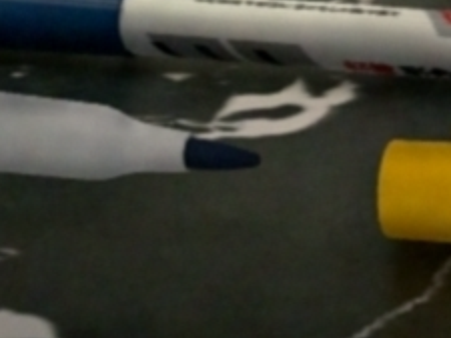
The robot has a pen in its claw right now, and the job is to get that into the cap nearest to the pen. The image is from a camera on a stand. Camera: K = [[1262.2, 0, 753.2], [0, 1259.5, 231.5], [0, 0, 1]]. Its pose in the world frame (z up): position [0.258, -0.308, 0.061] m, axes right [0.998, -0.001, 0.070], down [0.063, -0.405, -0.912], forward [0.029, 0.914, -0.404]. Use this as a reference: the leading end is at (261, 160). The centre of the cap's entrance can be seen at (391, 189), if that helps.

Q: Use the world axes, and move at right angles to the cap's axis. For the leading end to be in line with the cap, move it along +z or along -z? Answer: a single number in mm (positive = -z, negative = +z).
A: 4.3
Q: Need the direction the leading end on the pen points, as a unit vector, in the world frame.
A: [1.00, 0.00, -0.05]
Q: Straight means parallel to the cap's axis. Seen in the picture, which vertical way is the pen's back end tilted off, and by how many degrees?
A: Up, 3°
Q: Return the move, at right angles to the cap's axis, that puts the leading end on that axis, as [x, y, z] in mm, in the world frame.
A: [0.0, 4.6, -4.3]
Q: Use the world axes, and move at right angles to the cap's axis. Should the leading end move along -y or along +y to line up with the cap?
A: +y
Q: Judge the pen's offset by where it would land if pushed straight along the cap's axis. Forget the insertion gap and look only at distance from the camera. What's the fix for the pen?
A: Move it away from the camera.
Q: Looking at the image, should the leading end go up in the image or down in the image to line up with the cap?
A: down
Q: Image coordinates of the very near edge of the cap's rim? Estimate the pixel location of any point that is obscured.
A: (379, 188)
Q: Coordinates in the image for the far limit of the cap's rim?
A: (401, 189)
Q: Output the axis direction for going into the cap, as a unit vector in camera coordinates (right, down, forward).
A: [1.00, 0.06, 0.03]
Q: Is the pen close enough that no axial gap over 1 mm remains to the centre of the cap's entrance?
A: no
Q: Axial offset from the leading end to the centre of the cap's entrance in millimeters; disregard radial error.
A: 12.3 mm
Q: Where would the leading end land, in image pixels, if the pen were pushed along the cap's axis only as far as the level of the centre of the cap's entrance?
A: (377, 167)
